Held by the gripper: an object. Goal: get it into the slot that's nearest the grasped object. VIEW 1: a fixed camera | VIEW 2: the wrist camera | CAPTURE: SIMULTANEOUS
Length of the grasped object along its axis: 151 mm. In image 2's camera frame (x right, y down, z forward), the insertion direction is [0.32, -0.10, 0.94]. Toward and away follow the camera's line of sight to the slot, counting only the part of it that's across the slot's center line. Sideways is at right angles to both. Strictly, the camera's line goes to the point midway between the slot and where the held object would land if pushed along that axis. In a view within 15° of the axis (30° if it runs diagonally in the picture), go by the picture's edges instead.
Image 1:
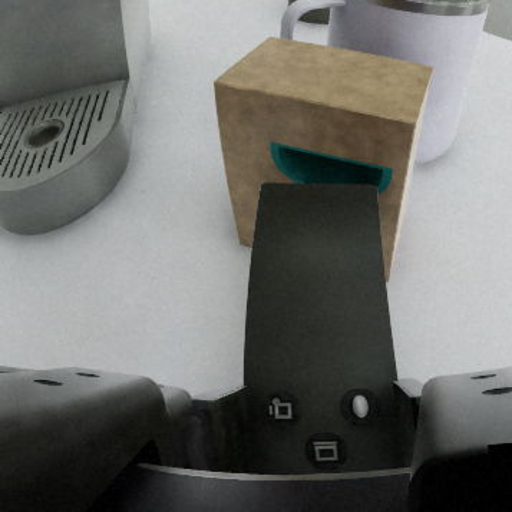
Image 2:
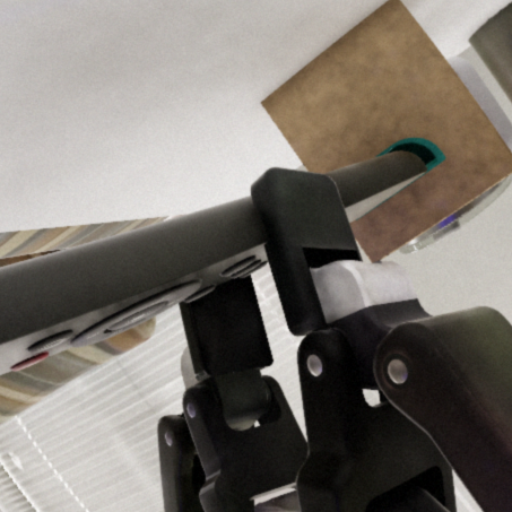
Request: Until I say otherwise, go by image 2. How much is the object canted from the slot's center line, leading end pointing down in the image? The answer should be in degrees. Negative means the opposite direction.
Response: -3
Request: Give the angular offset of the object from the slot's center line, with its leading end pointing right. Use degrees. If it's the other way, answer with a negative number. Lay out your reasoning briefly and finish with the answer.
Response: Leading end at [382, 180]
50 mm back along its center line: [301, 212]
If it were straight, that would be at [351, 208]
The difference has a component of 52.7 px left
At about 3.38 px/mm, that's 52.7 / 3.38 = 15.6 mm
Its tail end leans asin(15.6 / 50) = 18° that way, so its leading end points right
Answer: 18
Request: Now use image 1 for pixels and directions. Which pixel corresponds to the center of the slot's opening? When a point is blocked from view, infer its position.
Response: [328, 173]
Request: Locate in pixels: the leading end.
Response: [319, 196]
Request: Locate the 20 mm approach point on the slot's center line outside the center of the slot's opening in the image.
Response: [310, 211]
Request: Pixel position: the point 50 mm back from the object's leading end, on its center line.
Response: [319, 342]
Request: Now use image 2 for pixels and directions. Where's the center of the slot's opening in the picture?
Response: [388, 173]
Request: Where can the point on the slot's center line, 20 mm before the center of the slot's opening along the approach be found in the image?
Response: [379, 181]
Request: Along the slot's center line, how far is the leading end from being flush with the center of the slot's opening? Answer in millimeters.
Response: 12.6 mm
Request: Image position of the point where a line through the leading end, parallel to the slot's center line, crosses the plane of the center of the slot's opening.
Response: [387, 175]
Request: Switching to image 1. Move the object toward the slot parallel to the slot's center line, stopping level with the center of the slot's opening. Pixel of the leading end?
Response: [330, 173]
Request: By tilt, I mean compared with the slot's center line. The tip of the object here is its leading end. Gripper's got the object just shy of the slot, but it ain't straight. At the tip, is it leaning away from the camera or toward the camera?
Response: Toward
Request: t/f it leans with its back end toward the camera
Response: false
